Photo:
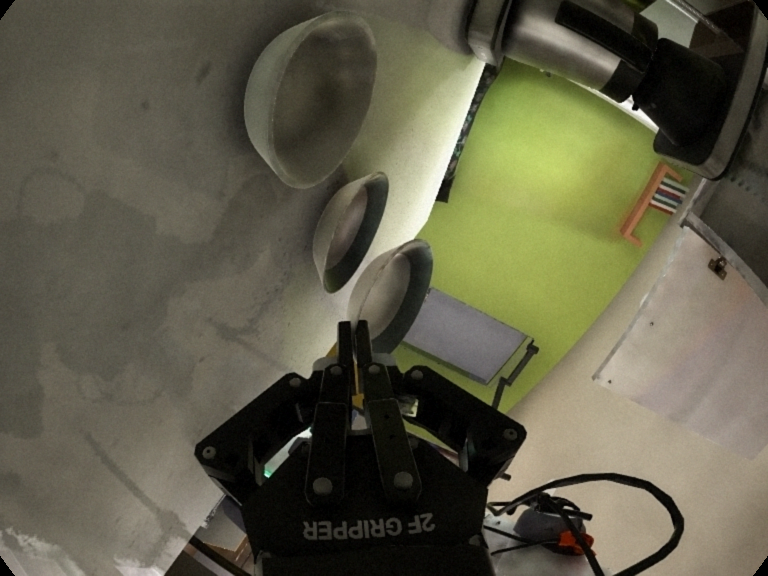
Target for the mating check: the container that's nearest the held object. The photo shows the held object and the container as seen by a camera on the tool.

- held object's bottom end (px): x=373, y=293
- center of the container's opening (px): x=358, y=233
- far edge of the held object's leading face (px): x=390, y=298
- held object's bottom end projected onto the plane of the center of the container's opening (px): x=337, y=276
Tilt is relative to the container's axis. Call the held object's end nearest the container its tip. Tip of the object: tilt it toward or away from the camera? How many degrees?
Toward, 17.4°
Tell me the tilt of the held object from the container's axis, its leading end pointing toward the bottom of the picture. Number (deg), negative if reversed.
1.0
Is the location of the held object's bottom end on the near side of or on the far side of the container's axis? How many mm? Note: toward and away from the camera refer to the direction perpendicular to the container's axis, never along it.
Hard to tell from this view: somewhere between 10 mm to the near side and 0 mm. A closer look or another angle would help.
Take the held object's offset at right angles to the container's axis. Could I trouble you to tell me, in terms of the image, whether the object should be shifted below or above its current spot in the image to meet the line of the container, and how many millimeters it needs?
Above, 32 mm
